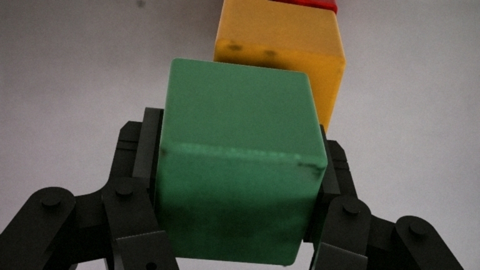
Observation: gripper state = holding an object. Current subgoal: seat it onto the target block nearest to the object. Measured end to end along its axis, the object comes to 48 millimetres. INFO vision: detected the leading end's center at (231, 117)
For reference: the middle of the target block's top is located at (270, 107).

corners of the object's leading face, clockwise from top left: (171, 54), (308, 70), (281, 171), (162, 159)
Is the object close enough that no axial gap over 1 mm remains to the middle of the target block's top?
no
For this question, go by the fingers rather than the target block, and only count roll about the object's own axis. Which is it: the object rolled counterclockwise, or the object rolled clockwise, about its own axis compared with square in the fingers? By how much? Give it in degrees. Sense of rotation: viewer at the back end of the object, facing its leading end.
1° clockwise
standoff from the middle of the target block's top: 7.1 mm
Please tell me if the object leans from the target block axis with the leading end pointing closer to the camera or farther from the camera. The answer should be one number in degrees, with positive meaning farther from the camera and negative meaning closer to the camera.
-4
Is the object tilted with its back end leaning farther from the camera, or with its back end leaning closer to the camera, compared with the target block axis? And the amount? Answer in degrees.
4° farther
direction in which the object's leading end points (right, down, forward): [-0.03, -0.62, 0.78]
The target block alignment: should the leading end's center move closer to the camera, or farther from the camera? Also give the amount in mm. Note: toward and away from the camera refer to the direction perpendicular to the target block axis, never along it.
1.2 mm closer
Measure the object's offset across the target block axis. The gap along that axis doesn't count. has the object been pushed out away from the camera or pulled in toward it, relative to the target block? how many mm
pushed out away from the camera, 1.2 mm
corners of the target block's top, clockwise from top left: (216, 41), (347, 61), (317, 165), (202, 148)
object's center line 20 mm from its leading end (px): (232, 153)
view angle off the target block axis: 32°
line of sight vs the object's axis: 37°
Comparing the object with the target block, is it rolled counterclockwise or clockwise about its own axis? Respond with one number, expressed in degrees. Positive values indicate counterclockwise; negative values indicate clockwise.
-1
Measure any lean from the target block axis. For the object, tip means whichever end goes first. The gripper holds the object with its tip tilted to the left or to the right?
The tip is tilted to the left.
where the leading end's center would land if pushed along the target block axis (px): (232, 107)
